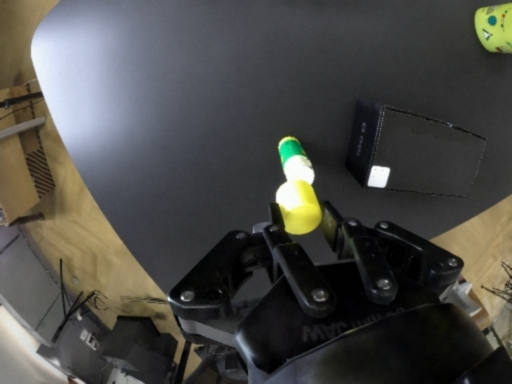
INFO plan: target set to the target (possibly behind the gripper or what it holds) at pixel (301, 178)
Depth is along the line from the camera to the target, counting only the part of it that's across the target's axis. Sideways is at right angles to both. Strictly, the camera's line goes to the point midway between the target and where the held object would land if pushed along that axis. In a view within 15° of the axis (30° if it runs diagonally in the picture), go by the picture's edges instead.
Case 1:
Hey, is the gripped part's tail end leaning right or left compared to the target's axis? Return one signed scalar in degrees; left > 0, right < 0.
0
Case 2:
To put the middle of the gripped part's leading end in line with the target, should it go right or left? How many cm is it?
Right, 0.95 cm
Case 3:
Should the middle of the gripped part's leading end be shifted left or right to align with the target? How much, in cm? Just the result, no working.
Right, 0.95 cm
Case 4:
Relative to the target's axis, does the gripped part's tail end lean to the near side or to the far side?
Far side
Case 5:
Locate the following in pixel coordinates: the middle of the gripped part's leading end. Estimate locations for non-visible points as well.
(295, 195)
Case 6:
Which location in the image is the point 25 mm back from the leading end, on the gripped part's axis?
(300, 216)
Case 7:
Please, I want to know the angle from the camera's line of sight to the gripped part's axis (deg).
38 degrees
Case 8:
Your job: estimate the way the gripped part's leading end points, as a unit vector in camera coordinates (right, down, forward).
[-0.03, -0.59, 0.81]
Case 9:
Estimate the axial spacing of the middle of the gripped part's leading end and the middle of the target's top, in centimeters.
3.55 cm
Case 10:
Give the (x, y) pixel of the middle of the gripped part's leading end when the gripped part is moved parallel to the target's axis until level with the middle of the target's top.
(290, 178)
